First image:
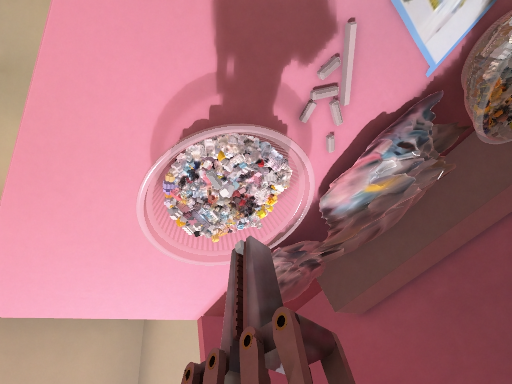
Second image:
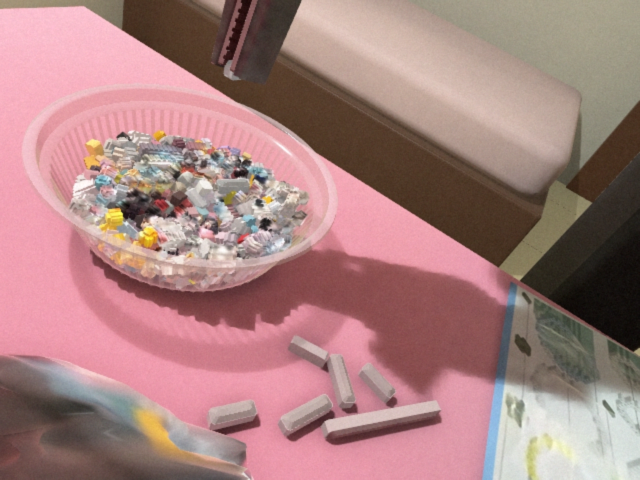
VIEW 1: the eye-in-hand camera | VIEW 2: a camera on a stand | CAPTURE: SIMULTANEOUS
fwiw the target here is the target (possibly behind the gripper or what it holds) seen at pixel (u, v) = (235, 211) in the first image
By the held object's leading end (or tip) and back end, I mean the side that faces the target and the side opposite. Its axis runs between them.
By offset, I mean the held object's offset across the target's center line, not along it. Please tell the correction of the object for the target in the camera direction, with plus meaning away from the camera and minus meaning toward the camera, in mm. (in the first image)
+11.6 mm
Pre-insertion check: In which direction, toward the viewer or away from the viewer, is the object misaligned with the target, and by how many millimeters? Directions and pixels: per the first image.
Toward the viewer, 11.6 mm
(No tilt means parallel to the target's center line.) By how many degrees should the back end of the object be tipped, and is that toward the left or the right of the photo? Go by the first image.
6°, toward the right.
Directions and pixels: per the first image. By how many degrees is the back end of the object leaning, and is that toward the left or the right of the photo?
6°, toward the left.
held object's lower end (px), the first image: (247, 246)
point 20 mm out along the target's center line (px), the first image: (240, 227)
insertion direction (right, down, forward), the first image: [-0.29, -0.60, 0.75]
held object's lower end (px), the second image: (241, 76)
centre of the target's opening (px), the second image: (199, 157)
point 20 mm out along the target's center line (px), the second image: (206, 125)
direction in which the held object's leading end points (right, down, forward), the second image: [-0.30, 0.78, 0.55]
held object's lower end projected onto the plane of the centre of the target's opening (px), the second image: (221, 160)
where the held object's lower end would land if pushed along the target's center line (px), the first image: (232, 202)
